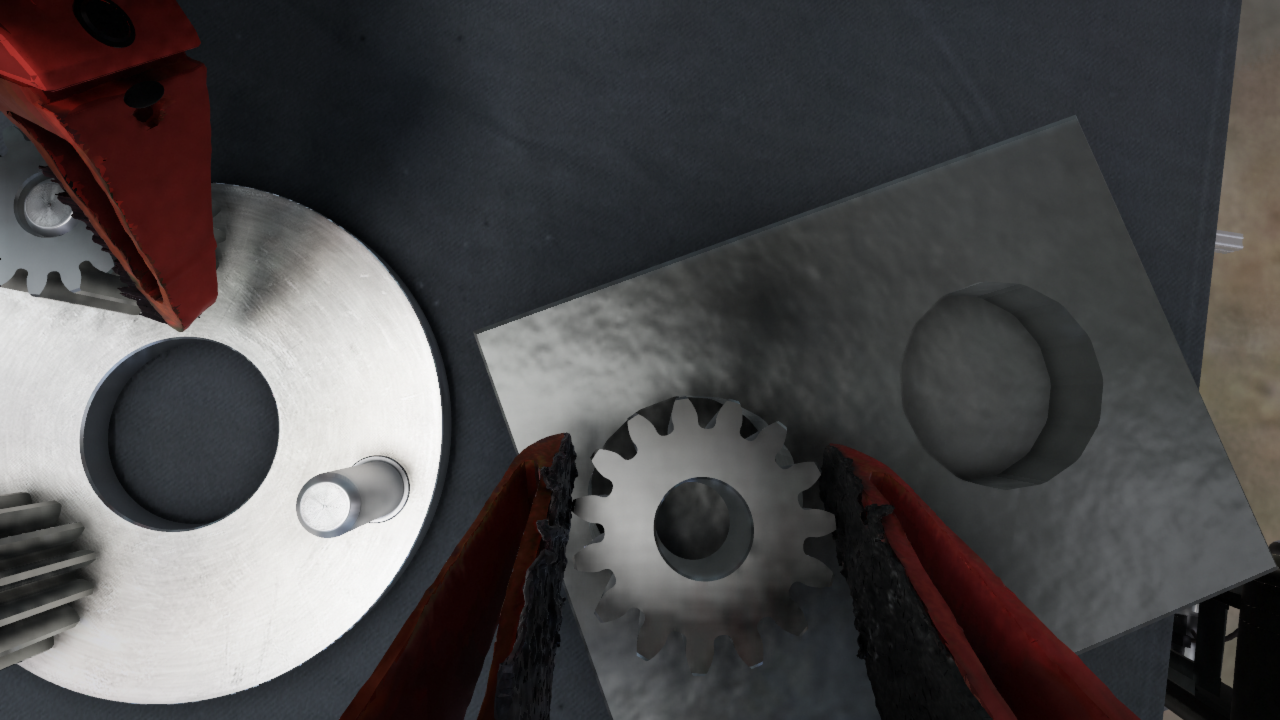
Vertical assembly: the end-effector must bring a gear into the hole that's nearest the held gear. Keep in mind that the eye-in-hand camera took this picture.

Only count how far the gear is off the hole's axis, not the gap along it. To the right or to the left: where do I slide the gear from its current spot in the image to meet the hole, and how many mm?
To the right, 1.8 mm

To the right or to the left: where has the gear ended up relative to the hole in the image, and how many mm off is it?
To the left, 1.8 mm

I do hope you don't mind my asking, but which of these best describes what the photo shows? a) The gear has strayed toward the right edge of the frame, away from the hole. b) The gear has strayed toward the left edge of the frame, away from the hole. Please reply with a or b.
b

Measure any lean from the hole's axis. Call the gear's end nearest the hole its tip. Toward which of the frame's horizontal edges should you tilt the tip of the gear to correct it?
Toward the top edge

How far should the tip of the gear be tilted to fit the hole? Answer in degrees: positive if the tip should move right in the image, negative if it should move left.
-3°

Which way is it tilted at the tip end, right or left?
right

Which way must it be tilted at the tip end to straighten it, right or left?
left

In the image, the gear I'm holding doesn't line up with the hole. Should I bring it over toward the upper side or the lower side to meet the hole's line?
upper
